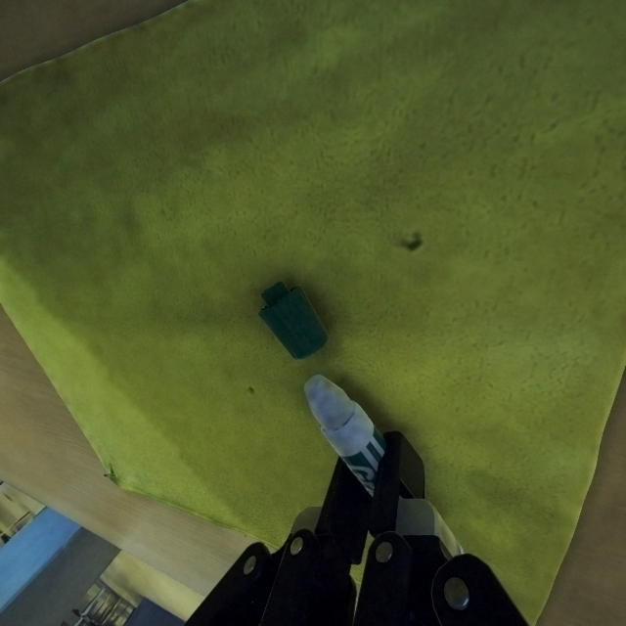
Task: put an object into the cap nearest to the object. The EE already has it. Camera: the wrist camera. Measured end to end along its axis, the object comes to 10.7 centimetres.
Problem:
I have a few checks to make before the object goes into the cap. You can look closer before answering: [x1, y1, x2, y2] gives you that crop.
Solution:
[230, 320, 430, 520]
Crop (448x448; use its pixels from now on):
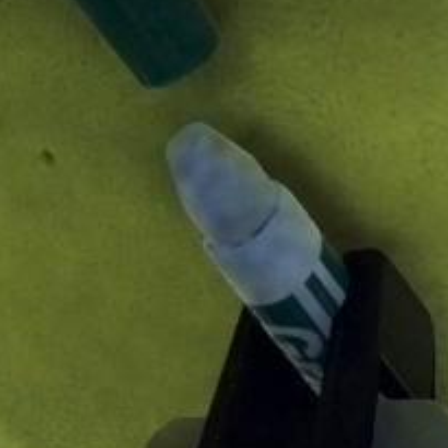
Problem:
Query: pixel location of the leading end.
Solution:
(185, 139)
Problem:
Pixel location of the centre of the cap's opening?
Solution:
(183, 61)
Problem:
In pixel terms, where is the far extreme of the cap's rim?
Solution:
(175, 53)
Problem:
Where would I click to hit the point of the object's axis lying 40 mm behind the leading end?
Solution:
(312, 306)
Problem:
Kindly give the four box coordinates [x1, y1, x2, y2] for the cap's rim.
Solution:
[148, 36, 218, 88]
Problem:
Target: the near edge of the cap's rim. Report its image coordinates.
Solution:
(191, 71)
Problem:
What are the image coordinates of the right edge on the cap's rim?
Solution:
(217, 37)
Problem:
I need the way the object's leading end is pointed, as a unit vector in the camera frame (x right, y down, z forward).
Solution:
[-0.56, -0.80, -0.23]
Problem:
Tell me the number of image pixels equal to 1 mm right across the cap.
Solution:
5.8
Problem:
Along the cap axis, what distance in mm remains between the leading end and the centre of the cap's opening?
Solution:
8.5 mm
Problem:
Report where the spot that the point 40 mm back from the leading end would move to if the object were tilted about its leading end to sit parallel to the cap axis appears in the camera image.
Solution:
(310, 318)
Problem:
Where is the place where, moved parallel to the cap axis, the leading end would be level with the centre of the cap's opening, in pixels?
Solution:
(156, 98)
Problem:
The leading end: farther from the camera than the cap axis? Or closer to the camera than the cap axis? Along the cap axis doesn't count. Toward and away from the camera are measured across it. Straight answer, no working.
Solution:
closer
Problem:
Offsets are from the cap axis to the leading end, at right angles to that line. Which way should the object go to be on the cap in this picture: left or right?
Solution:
right
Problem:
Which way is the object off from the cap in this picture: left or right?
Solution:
left
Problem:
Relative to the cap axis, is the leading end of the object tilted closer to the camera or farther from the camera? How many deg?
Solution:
closer, 3°
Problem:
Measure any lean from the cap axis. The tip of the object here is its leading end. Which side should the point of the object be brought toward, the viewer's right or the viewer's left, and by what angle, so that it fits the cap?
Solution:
The viewer's right, 2°
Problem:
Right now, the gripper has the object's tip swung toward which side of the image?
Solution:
Left
